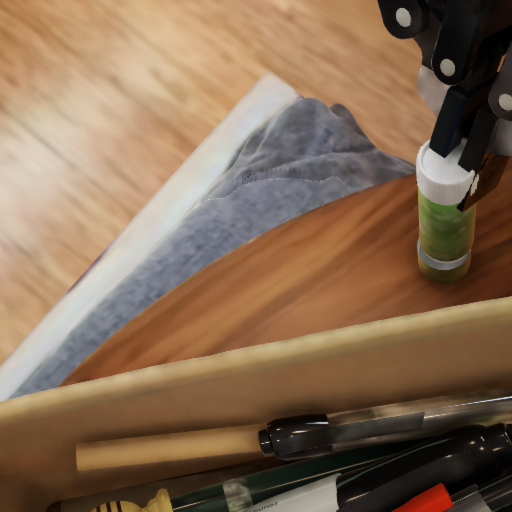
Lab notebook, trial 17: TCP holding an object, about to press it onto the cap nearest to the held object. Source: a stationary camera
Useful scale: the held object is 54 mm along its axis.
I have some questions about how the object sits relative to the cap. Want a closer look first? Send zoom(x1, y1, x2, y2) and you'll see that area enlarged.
zoom(342, 170, 512, 340)
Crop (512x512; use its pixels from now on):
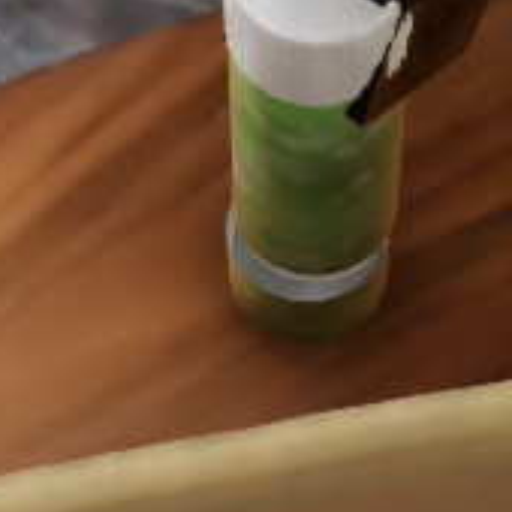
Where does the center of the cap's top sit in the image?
(307, 245)
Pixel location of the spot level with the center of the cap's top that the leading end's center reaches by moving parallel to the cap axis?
(314, 234)
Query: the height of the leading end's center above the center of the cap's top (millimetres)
3 mm
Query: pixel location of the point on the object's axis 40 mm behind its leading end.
(322, 40)
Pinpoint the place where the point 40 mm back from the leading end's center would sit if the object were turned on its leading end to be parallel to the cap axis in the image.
(314, 64)
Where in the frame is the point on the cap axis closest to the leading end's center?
(307, 233)
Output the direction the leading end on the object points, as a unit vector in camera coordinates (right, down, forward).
[0.14, 0.46, 0.88]
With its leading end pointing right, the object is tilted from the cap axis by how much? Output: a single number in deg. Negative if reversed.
-1
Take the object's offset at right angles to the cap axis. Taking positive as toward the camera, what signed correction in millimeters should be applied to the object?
+1 mm
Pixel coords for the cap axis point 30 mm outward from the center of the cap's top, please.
(307, 132)
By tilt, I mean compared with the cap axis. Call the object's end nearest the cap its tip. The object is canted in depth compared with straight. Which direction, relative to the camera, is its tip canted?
Toward the camera
